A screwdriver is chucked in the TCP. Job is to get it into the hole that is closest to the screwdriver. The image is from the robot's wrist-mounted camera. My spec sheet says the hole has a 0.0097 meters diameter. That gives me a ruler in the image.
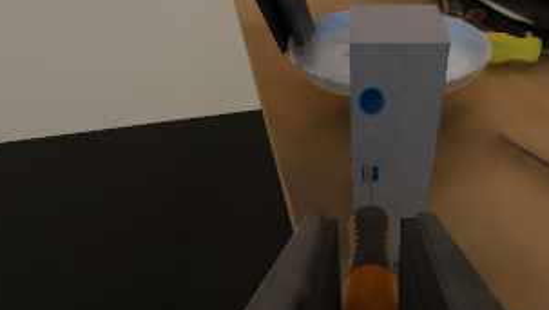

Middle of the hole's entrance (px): [371, 101]
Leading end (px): [368, 166]
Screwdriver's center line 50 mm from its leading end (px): [370, 238]
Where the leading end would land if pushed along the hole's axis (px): [366, 122]
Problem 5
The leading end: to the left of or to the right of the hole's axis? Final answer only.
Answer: Left
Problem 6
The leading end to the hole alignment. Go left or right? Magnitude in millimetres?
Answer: Right, 2.7 mm
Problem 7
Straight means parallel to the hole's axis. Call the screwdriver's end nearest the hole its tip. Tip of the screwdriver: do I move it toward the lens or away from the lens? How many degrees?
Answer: Toward the lens, 7°
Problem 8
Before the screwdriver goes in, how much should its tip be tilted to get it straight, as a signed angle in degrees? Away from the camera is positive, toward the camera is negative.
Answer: -7°
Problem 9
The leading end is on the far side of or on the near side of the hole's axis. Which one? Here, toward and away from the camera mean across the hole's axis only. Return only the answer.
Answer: Far side
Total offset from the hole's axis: 8.5 mm
